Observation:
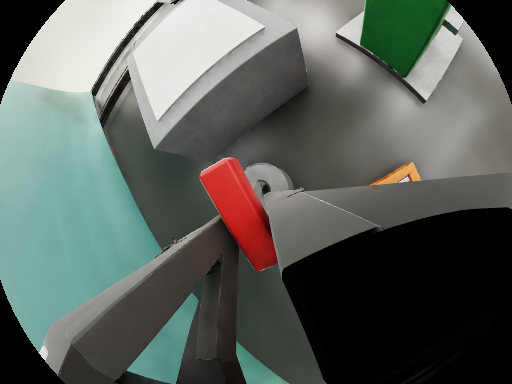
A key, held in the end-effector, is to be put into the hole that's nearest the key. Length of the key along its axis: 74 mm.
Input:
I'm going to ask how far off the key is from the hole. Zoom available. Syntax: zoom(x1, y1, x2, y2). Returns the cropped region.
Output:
zoom(210, 120, 310, 220)
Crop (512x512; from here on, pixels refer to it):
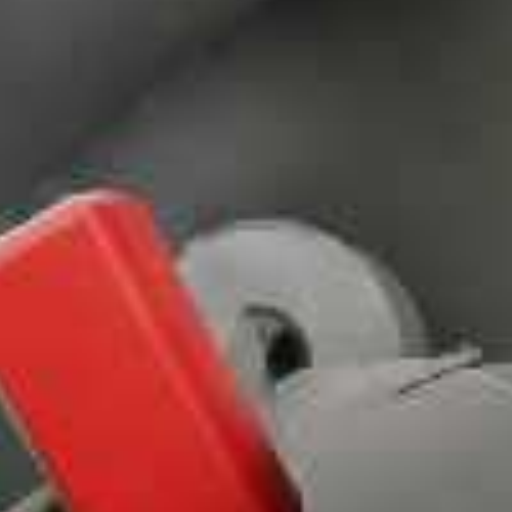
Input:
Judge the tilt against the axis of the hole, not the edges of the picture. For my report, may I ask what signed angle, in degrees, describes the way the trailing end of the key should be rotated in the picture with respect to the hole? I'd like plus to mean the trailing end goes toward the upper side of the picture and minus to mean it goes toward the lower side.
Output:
+10°
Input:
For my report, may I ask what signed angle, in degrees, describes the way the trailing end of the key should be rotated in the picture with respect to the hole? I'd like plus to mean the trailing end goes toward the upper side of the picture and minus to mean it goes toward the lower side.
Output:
+10°
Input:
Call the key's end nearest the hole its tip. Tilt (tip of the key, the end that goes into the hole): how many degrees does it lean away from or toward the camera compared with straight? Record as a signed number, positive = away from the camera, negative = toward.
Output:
16°
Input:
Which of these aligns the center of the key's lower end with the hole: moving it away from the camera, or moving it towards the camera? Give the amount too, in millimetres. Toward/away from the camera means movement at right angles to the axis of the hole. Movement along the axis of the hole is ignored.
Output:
towards, 2 mm
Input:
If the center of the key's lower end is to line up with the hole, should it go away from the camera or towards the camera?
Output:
towards
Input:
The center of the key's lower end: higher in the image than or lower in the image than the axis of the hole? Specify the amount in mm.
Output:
higher, 3 mm
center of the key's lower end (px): (230, 341)
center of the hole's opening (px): (255, 362)
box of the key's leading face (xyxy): [193, 304, 268, 378]
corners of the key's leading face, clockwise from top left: (193, 330), (242, 304), (268, 353), (219, 378)
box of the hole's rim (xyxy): [204, 308, 307, 416]
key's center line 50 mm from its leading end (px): (199, 432)
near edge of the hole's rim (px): (308, 362)
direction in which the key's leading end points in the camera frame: [0.05, -0.20, 0.98]
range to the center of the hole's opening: 14.4 cm
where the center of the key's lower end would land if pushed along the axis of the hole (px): (244, 342)
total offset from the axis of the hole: 4 mm
